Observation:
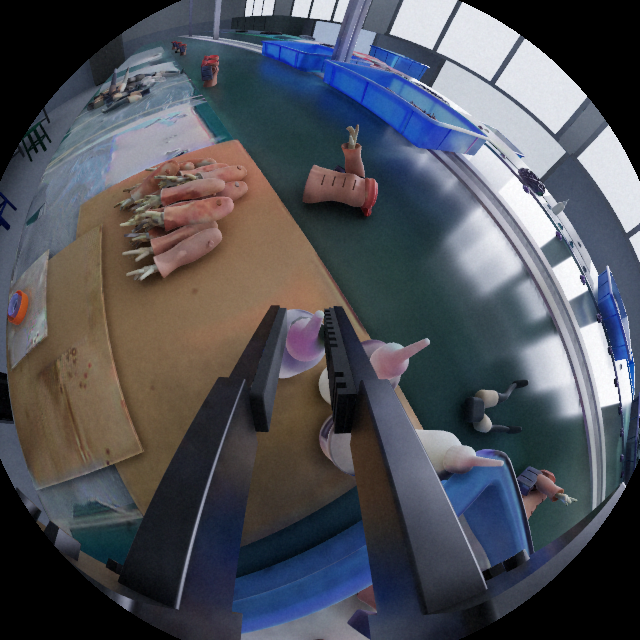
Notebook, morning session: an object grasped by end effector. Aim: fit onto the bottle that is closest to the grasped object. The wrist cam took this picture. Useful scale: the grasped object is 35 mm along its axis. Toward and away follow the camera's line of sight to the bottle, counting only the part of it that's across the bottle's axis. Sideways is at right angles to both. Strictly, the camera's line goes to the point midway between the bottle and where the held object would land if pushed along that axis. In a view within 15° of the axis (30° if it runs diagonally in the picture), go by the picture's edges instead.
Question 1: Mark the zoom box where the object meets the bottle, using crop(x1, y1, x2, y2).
crop(260, 300, 360, 400)
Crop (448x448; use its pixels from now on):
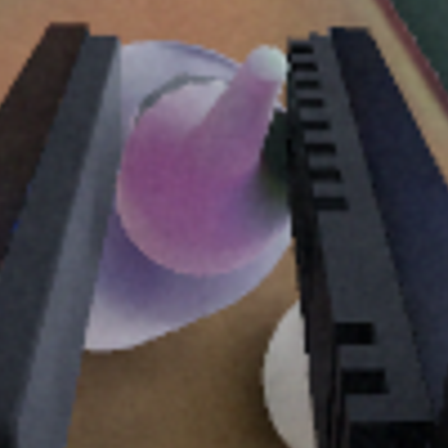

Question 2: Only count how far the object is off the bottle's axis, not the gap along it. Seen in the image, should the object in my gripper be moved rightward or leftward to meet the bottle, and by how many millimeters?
Leftward, 3 mm

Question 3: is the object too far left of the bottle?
no

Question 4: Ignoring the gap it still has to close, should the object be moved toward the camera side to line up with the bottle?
No

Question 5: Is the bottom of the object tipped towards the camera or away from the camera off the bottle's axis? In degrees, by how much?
0°

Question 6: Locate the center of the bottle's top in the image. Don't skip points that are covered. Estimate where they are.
(197, 131)

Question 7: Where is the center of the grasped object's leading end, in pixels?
(199, 193)

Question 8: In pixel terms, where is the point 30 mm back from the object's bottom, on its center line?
(249, 86)

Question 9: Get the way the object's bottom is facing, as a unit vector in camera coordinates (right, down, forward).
[-0.18, 0.34, 0.92]

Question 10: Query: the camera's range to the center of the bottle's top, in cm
10.8 cm

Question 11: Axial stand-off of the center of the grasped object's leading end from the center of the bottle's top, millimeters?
1 mm

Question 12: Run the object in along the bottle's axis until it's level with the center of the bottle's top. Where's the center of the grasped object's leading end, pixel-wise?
(197, 197)

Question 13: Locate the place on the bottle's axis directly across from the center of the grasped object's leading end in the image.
(199, 127)

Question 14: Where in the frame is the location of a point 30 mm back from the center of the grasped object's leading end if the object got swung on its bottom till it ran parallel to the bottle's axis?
(258, 92)
